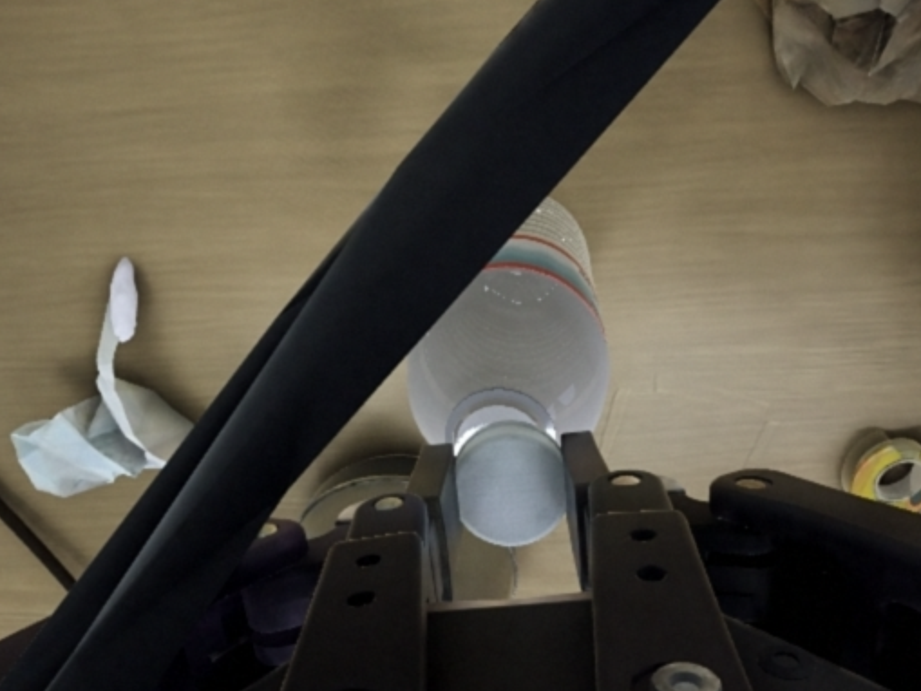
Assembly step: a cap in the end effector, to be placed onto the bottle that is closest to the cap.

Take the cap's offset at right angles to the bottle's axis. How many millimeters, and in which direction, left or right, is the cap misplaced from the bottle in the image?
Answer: 3.5 mm, right
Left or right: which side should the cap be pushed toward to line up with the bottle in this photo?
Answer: left
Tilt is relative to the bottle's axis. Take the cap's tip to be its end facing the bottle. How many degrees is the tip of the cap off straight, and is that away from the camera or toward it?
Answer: 15°, away from the camera
